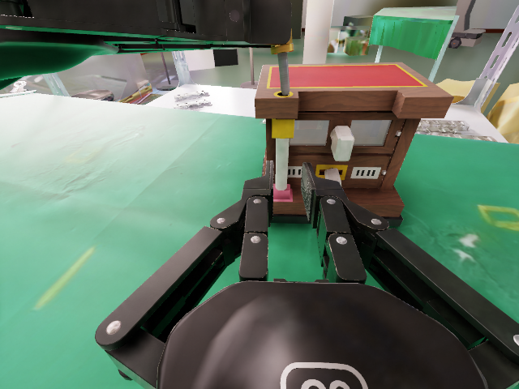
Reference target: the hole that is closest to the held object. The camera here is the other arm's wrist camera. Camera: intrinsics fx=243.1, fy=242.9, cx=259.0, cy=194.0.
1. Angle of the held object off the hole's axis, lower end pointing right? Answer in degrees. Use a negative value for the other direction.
+7
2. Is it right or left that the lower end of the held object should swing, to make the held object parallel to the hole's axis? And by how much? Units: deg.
7° left
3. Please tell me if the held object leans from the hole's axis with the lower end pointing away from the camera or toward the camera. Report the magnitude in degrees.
12° toward
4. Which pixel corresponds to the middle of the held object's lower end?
[285, 94]
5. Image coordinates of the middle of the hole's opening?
[283, 94]
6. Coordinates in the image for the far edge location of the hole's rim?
[283, 92]
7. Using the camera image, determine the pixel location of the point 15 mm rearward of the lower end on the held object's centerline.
[283, 69]
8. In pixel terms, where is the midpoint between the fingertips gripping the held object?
[285, 24]
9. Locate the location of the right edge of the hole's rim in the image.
[288, 94]
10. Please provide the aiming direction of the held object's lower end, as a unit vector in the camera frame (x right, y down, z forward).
[0.14, 0.87, 0.47]
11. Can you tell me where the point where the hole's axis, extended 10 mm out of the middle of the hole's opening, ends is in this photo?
[283, 78]
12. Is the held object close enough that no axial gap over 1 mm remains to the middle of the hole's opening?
yes
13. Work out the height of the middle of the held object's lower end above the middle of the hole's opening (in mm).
1
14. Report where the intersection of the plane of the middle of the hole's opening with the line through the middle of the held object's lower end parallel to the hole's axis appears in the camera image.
[285, 96]
